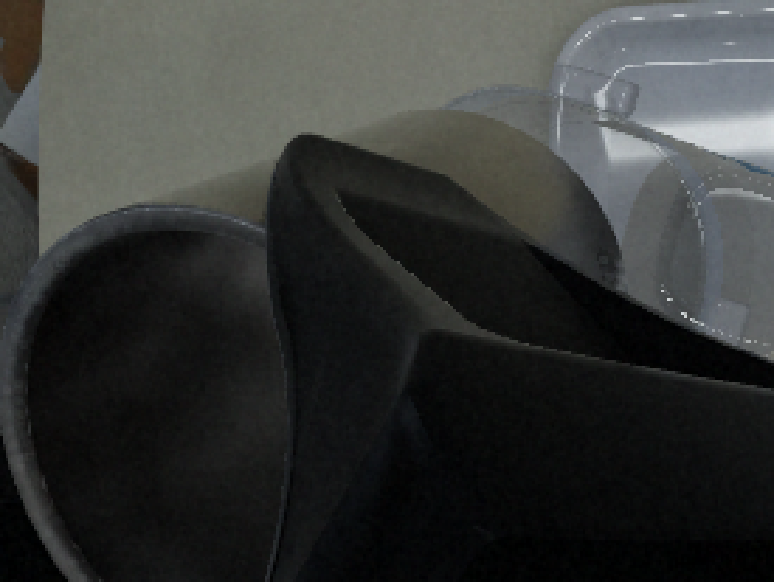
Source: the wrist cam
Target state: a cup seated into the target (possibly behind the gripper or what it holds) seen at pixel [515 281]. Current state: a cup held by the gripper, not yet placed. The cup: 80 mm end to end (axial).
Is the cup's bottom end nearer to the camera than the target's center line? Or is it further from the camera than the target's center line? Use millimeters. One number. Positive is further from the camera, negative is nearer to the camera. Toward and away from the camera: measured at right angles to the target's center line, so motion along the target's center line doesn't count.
4.9
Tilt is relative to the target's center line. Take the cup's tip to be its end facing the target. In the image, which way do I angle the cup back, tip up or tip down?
Tip down
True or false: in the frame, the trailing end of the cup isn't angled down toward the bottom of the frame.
False
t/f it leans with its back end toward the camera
true
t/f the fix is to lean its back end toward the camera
false
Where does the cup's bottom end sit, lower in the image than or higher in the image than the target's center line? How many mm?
lower, 0.8 mm
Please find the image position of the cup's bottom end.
(444, 293)
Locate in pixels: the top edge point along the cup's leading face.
(406, 111)
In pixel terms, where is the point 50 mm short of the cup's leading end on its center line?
(325, 400)
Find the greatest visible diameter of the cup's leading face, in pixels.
366 px
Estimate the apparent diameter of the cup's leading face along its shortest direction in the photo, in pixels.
326 px
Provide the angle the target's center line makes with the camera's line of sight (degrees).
30°
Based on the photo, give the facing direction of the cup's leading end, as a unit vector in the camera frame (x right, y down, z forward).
[0.27, -0.21, 0.94]
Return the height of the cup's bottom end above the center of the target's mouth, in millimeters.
18.6 mm
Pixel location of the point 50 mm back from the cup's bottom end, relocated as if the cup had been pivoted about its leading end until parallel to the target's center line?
(250, 312)
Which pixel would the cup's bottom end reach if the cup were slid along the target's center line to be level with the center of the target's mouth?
(495, 287)
